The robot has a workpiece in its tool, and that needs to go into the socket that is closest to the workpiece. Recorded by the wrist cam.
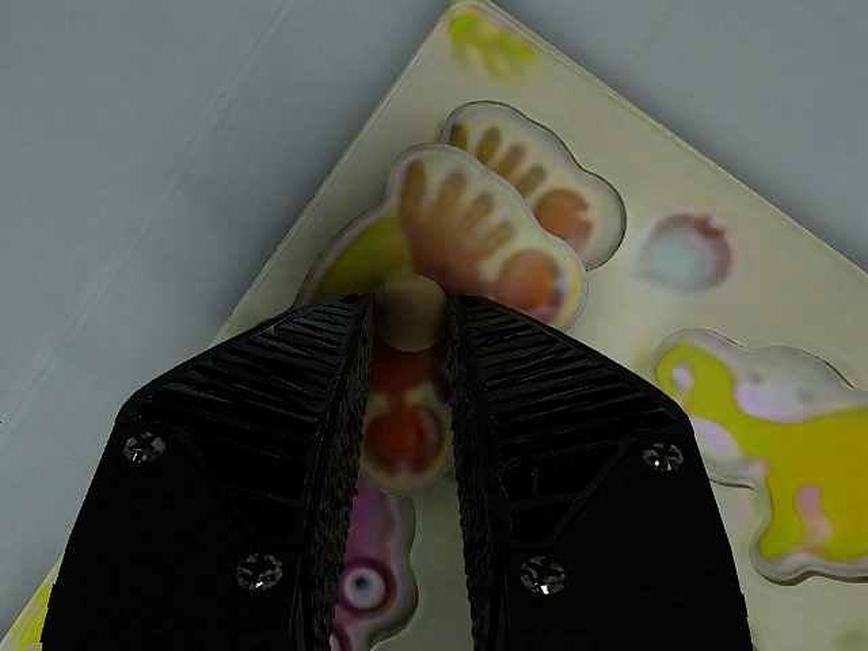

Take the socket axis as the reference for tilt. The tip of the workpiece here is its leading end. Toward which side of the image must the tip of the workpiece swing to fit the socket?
Right
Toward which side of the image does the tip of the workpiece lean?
Left
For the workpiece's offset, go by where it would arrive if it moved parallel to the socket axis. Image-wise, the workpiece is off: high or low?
Low
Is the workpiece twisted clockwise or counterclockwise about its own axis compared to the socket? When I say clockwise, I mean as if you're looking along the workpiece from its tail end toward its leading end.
Clockwise
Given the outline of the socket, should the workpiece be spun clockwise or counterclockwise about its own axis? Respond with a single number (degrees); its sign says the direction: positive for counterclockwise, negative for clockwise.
3.0
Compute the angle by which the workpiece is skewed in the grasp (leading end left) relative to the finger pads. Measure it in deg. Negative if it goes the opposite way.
0.5
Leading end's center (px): (417, 321)
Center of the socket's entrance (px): (476, 259)
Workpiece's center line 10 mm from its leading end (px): (417, 325)
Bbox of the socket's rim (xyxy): [330, 100, 624, 409]
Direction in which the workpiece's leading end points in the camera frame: [-0.03, -0.08, 1.00]
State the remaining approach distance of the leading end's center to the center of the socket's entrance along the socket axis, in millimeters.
Unclear when looking along the axis: probably 15 to 36 mm. A side view would settle it.
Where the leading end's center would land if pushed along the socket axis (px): (426, 313)
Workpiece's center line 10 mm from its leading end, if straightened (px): (412, 324)
